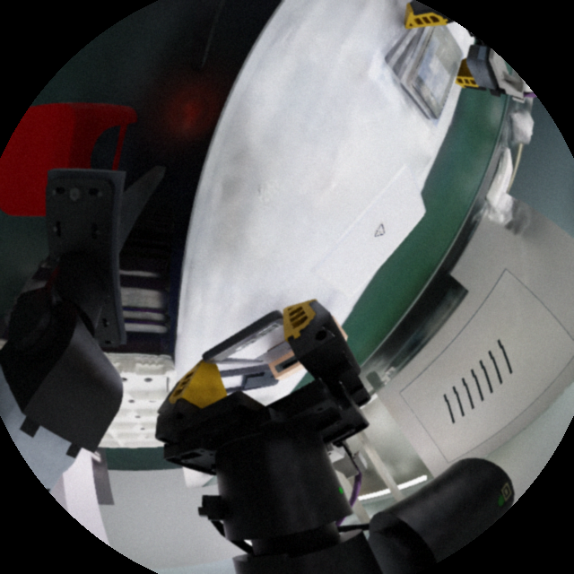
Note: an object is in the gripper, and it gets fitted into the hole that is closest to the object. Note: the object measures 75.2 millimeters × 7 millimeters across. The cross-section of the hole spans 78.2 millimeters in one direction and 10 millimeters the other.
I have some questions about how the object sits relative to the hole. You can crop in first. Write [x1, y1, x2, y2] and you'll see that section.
[210, 250, 350, 390]
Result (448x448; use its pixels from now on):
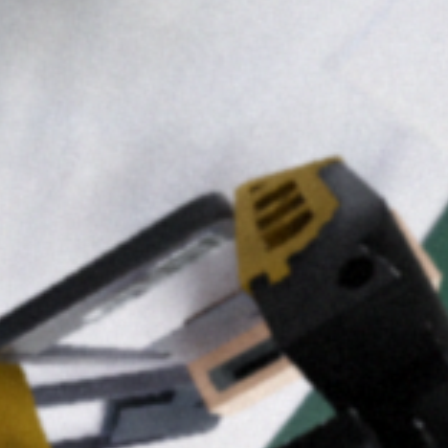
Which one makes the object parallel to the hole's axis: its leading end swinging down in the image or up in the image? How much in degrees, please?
Down, 8 degrees
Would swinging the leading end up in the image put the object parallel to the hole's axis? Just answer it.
No
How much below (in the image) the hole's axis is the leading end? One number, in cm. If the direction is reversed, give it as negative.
-0.62
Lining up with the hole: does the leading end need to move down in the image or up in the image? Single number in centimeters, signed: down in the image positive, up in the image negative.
0.62
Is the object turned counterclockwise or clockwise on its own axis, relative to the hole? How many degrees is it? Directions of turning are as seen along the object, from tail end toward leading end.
Clockwise, 1 degree
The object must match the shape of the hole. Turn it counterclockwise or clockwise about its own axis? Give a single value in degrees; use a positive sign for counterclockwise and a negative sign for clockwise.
1
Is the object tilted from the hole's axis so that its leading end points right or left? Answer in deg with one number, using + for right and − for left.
3
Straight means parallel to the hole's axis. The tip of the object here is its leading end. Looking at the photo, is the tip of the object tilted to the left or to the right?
To the right.
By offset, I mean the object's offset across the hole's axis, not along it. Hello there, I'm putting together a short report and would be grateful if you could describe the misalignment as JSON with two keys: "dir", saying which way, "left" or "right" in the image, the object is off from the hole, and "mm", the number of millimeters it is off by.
{"dir": "left", "mm": 20.9}
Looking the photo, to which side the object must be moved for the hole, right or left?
Right
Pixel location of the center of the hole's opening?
(300, 333)
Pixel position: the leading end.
(252, 319)
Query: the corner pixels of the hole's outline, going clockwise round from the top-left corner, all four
(220, 366), (369, 279), (380, 297), (230, 385)
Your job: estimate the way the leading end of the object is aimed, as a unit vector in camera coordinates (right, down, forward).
[0.25, 0.33, 0.91]
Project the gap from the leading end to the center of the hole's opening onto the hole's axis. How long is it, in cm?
Hard to tell from nearly end-on: probably 0.00 to 3.00 cm. A look from the side would help.
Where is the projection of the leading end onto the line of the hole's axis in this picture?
(298, 331)
